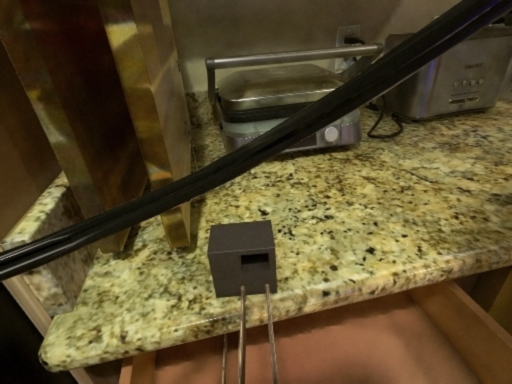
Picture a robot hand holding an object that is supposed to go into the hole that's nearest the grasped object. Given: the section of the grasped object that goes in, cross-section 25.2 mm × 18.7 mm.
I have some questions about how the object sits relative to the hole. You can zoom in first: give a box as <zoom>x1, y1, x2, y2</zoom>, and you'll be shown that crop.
<zoom>170, 184, 370, 384</zoom>
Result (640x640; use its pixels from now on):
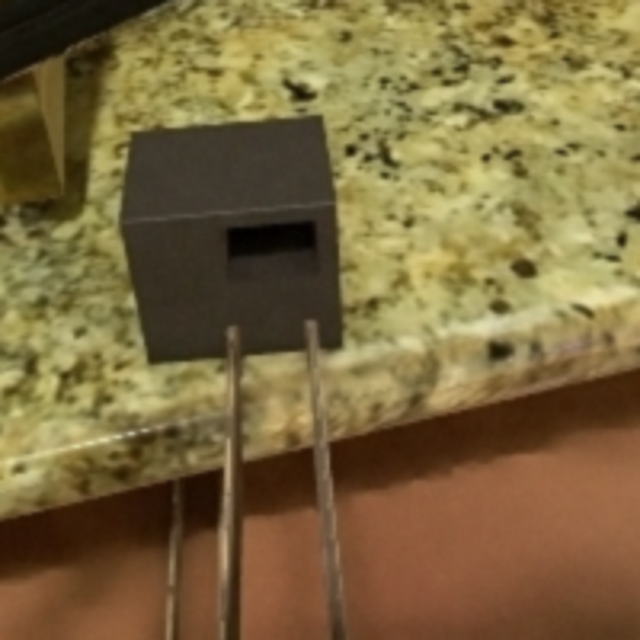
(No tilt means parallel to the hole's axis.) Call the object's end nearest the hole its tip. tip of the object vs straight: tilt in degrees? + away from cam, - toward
+14°
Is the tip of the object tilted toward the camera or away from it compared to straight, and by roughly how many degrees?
Away from the camera, 14°
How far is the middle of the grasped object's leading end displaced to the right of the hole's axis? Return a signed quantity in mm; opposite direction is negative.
-1.0
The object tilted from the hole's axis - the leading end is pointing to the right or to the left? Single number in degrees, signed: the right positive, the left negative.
1
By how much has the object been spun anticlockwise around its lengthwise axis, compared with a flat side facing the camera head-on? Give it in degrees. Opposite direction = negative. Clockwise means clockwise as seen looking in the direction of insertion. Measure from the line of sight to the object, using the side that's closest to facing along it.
2
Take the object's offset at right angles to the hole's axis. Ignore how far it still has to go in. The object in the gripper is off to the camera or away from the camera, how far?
Away from the camera, 6.5 mm.
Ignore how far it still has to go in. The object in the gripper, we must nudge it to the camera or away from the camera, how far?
To the camera, 6.5 mm.
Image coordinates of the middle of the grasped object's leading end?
(273, 348)
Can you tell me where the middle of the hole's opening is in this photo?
(270, 251)
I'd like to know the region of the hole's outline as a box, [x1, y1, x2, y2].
[220, 220, 318, 281]
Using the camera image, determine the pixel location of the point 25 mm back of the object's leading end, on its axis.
(275, 409)
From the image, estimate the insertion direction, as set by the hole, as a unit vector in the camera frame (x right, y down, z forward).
[-0.05, -0.51, 0.86]
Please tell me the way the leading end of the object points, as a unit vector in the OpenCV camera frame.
[-0.02, -0.29, 0.96]
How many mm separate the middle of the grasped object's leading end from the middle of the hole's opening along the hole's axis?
31.0 mm
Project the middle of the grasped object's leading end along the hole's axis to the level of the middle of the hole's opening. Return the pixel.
(268, 267)
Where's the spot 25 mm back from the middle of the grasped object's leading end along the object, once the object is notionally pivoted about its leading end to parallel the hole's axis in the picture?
(278, 426)
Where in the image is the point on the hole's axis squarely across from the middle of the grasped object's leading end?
(276, 331)
